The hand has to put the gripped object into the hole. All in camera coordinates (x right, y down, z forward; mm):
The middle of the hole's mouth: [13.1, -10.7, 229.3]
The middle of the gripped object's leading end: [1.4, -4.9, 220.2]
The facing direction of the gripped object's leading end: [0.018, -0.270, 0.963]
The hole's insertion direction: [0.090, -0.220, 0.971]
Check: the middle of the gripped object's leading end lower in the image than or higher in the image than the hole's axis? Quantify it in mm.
Lower, 4 mm
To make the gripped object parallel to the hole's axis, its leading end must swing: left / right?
Right
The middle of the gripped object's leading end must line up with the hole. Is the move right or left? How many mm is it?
Right, 11 mm
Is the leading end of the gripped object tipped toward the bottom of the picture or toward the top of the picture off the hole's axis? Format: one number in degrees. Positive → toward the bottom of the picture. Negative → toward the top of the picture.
-3
